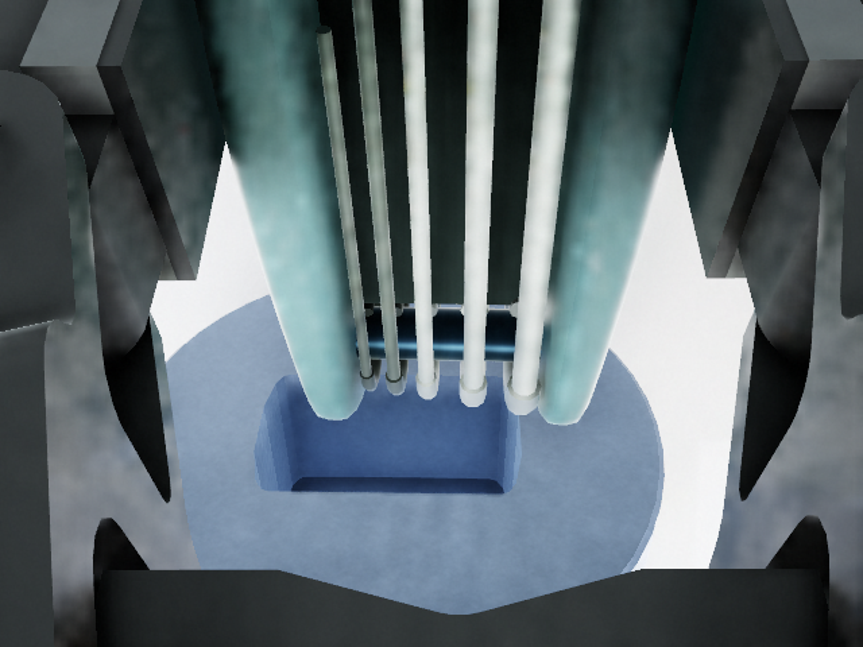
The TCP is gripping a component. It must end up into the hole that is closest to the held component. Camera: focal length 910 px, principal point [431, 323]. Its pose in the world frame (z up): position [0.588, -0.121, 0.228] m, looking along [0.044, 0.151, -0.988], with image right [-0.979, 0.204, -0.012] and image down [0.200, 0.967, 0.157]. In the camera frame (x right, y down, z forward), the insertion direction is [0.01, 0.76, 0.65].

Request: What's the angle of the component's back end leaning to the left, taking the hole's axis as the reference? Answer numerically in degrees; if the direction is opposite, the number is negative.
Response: 1

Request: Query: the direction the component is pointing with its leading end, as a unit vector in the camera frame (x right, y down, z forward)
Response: [0.02, 0.67, 0.74]

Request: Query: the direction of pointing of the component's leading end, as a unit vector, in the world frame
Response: [0.15, 0.77, -0.63]

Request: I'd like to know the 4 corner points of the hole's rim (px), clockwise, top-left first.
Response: [271, 373], [516, 376], [524, 494], [244, 491]

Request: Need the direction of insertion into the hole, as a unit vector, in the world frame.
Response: [0.17, 0.84, -0.52]

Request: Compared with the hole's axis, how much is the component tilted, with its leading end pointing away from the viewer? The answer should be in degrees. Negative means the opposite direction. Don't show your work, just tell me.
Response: 7

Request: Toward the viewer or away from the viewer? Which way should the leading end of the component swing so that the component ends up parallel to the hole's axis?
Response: toward

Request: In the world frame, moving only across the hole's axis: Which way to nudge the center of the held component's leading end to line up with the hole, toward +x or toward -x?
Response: +x

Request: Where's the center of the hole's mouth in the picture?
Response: [389, 429]

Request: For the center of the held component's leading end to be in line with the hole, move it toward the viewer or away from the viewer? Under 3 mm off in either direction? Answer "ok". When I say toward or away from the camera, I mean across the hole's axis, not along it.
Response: away

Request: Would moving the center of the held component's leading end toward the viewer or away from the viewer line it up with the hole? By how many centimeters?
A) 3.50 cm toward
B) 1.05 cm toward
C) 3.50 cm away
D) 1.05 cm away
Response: D

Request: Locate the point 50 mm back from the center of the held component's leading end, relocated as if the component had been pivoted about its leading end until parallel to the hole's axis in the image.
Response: [452, 39]

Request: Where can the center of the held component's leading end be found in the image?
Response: [449, 389]

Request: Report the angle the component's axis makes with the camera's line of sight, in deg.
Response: 38 degrees

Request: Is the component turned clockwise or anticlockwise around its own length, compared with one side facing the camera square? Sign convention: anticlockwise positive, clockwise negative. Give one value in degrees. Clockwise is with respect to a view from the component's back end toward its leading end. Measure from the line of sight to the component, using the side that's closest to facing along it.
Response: -2

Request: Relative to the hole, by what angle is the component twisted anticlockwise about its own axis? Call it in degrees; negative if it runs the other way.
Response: -1

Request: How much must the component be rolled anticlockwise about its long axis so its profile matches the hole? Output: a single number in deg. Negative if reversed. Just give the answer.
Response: 1

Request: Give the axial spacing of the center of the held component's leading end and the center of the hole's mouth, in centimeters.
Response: 1.91 cm
